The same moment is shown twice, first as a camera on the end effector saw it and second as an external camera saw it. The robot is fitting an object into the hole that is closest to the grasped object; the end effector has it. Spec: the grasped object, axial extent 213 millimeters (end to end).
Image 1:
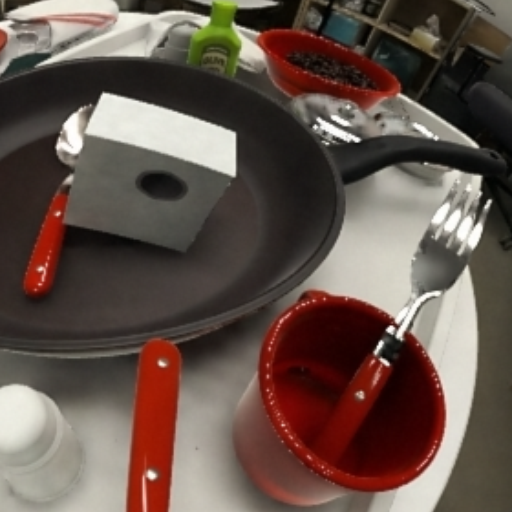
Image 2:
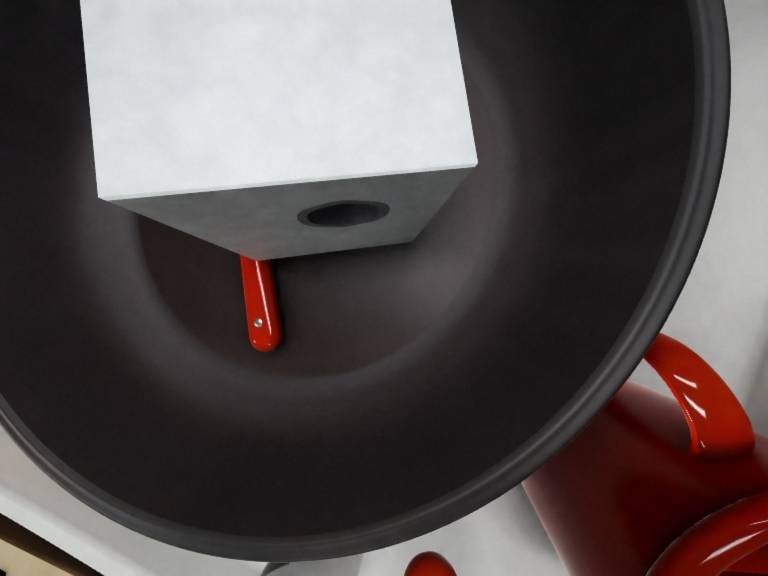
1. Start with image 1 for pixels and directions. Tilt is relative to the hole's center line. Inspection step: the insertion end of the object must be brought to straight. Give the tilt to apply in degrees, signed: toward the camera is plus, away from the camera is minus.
15°
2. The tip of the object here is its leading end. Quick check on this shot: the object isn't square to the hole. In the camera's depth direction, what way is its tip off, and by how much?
Away from the camera, 15°
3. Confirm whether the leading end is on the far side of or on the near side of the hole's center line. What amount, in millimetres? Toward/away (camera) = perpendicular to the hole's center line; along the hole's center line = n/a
0.0 mm
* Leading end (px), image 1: (162, 342)
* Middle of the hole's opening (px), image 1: (161, 185)
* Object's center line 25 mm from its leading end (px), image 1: (157, 386)
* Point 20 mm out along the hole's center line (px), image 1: (157, 208)
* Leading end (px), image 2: (427, 554)
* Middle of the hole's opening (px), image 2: (344, 215)
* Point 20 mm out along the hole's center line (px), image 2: (353, 276)
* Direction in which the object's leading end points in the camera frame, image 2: [-0.10, -0.95, 0.31]
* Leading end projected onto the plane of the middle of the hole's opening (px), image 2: (376, 209)
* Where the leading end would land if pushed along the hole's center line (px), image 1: (180, 188)
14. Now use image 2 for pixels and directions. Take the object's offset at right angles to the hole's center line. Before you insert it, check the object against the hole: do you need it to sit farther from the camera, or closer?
Farther
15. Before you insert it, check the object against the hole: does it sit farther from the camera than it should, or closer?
Closer
